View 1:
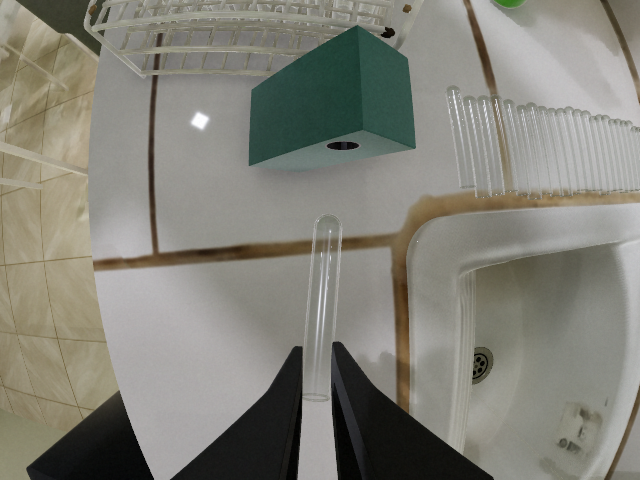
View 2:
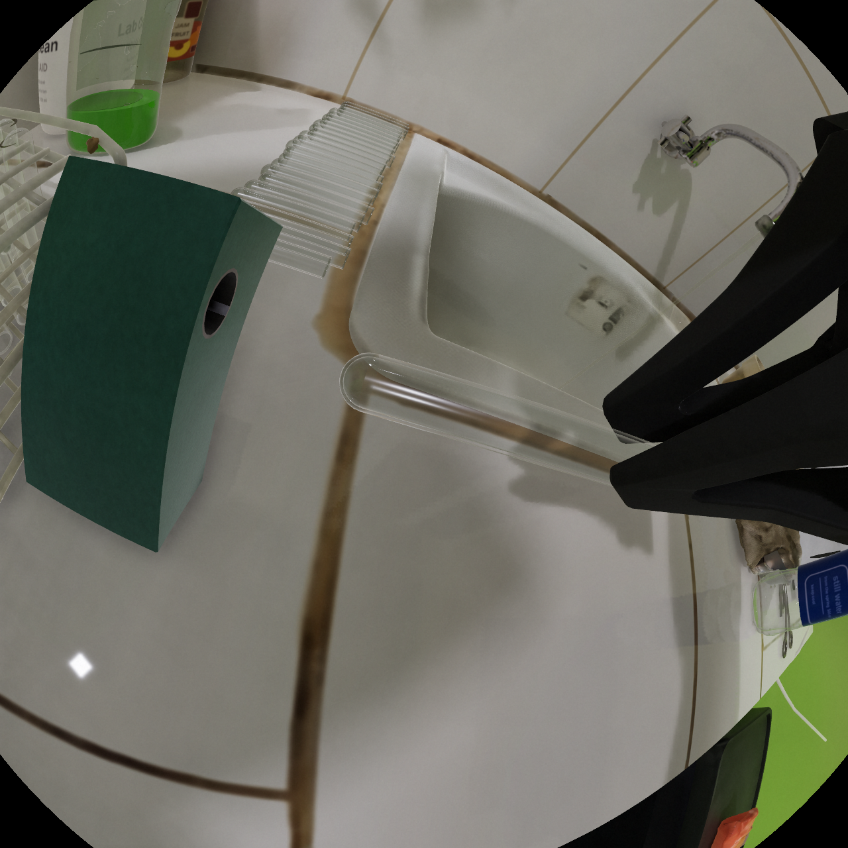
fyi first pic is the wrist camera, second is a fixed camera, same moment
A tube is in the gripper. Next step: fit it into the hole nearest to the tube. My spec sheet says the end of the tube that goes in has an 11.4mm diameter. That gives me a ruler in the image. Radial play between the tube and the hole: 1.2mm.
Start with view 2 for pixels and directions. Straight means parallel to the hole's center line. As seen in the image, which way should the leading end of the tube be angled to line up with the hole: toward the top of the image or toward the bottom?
top

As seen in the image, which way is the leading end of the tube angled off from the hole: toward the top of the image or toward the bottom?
bottom

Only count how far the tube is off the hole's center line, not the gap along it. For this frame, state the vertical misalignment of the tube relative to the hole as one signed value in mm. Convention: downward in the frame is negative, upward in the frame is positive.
-4 mm

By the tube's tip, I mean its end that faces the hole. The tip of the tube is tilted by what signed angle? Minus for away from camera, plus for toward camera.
-18°

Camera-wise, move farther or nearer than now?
Farther

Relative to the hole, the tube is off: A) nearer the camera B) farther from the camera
A

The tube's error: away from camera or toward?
Toward the camera.
